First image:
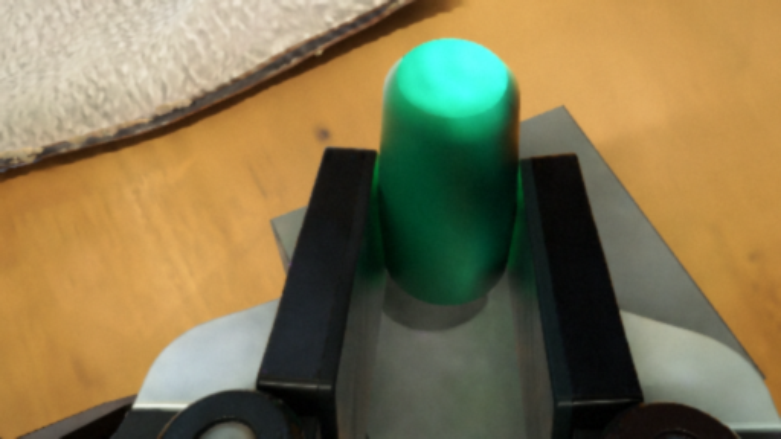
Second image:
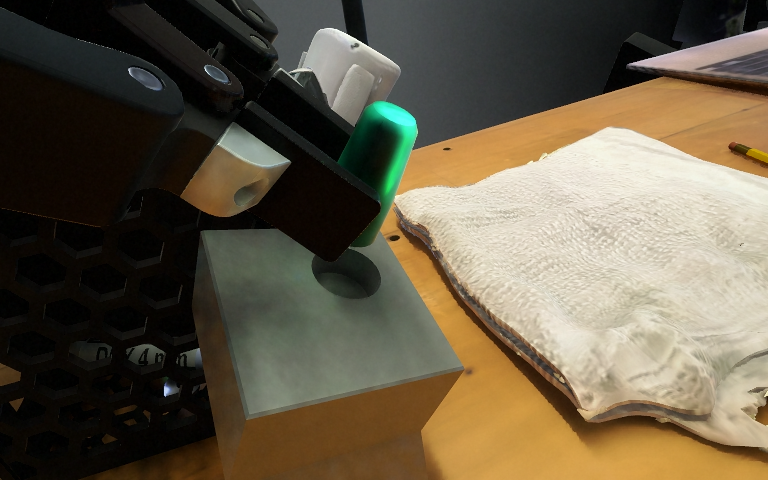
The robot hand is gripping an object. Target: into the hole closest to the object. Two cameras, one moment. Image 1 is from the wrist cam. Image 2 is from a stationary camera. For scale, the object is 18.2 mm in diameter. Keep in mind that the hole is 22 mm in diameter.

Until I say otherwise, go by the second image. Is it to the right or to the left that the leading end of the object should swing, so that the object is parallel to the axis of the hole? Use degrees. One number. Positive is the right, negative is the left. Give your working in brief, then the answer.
Leading end at x=346, y=225
30 mm back along its center line: x=390, y=131
If it were straight, that would be at x=380, y=128
The difference has a component of 9.7 px to the right
At about 4.2 px/mm, that's 9.7 / 4.2 = 2.3 mm
Its back end leans asin(2.3 / 30) = 4° that way, so its leading end points to the left
Answer: 4
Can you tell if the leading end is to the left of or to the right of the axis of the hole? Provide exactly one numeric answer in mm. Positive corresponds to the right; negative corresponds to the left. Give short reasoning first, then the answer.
Leading end at x=346, y=225, hole at x=346, y=271
Gap along the axis ≈ 17.3 mm
Pushed straight in, it lands at x=330, y=269
Its miss has a component of 15.8 px to the left
Scale that way ≈ 3.35 px/mm
Offset = 15.8 / 3.35 = 4.7 mm
Answer: -4.7
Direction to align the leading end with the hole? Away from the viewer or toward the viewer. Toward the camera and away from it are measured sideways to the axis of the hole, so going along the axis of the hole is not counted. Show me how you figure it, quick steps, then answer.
The second image: leading end at x=346, y=225, hole at x=346, y=271
The first image: leading end at x=444, y=248, hole at x=430, y=269
Let g be the gap along the axis, d the offset away from the second image's camera, and s the offset to the right in the second image
s ≈ -4.7 mm
In the second image it looks 11.9 mm out along the axis: 0.76 g + 0.65 d + 0.01 s = 11.9
In the first image it looks 1.6 mm across the axis (right is positive): -1.0 d + 0.01 s = 1.6
Solving: g = 17.1 mm, d = -1.6 mm
Answer: away
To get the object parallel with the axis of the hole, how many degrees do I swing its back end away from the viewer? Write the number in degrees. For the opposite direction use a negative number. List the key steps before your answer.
If it were straight, the object would be seen about 54° from end-on
It's seen about 56° from end-on
Its back end leans 56 - 54 = 2° away from the viewer, so its leading end points toward the viewer
Answer: -2
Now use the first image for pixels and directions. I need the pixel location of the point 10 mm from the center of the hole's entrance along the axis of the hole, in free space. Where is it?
x=434, y=241
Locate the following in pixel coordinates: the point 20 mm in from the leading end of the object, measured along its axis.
x=455, y=160
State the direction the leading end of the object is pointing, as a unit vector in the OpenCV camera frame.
[0.00, 0.55, 0.83]
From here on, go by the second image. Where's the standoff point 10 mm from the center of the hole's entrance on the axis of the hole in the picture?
x=356, y=247
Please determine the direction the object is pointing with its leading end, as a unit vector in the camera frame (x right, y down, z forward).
[-0.39, 0.73, 0.56]
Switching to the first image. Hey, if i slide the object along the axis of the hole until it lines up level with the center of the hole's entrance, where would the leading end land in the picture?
x=436, y=296
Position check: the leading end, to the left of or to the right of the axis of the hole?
right
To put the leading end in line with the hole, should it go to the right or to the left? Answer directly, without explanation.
left
